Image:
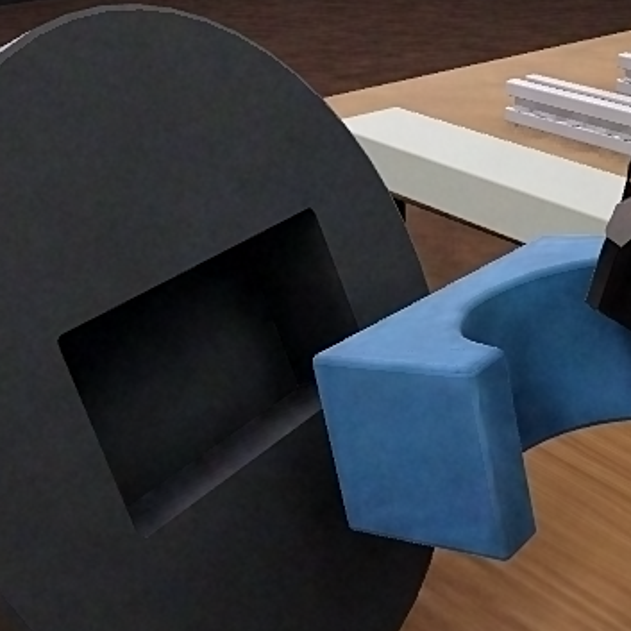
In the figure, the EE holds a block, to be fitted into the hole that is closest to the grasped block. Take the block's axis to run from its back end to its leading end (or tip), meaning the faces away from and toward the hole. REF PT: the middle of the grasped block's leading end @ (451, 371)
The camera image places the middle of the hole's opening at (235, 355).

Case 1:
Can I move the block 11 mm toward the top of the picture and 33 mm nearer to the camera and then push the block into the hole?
No. Swing the block's back end 12° toward the top of the picture and 8° further from the camera, pivoting on its leading end. Then make that move, and slide it straight in.
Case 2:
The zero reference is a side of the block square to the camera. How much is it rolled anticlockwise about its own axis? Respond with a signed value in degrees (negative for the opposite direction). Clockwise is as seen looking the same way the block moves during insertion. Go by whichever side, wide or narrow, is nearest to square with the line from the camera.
24
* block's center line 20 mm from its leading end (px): (547, 377)
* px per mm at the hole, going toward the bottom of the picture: 6.3
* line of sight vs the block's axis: 49°
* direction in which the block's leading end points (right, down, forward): [-0.70, -0.03, 0.72]
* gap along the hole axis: 17 mm
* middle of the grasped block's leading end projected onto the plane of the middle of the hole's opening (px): (374, 388)
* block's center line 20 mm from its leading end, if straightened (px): (552, 349)
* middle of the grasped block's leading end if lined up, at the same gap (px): (315, 334)
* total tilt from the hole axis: 14°
